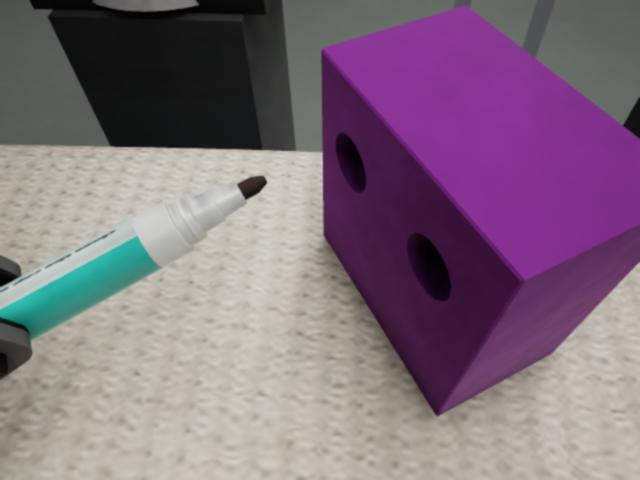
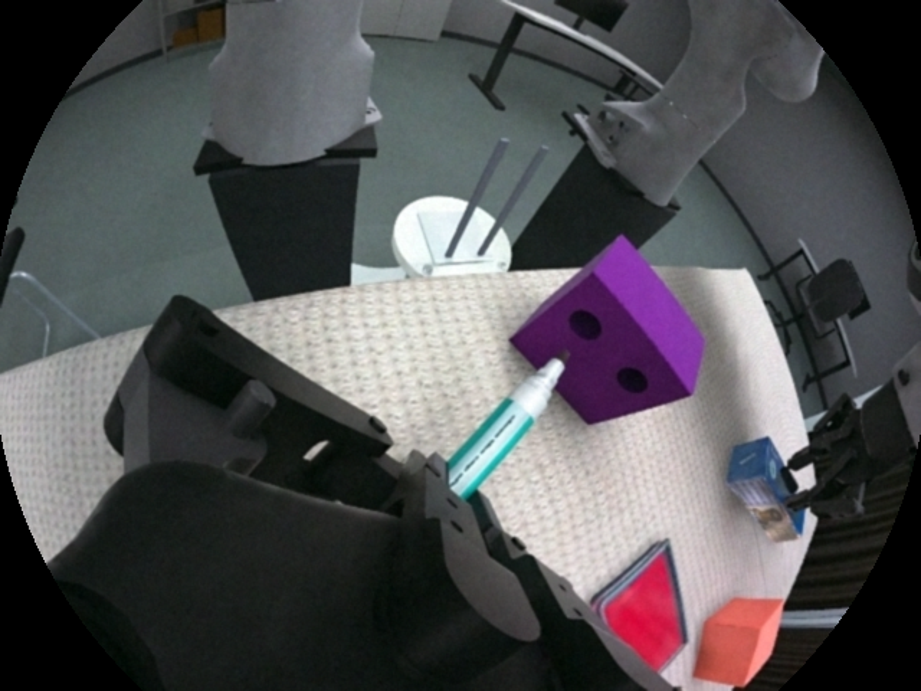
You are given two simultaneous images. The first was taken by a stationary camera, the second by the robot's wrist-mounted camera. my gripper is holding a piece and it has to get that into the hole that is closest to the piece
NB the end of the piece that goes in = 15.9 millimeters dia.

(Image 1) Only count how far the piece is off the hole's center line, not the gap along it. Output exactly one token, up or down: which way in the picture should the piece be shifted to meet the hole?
down
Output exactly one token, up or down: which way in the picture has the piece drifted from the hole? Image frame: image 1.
up
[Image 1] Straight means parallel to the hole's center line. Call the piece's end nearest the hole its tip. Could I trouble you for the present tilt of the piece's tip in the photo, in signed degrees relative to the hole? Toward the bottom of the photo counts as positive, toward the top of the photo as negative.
-8°
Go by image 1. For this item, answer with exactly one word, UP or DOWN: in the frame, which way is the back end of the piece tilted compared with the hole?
DOWN
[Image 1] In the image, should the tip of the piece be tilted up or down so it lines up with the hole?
down
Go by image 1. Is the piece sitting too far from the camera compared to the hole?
No
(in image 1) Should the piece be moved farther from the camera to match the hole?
Yes
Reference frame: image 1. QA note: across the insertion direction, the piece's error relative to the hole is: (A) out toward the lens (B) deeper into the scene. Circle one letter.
A
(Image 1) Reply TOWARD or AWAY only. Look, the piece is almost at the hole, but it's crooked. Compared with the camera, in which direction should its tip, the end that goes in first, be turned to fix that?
AWAY
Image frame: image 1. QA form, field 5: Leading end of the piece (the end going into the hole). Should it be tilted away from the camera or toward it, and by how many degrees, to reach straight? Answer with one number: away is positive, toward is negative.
8°
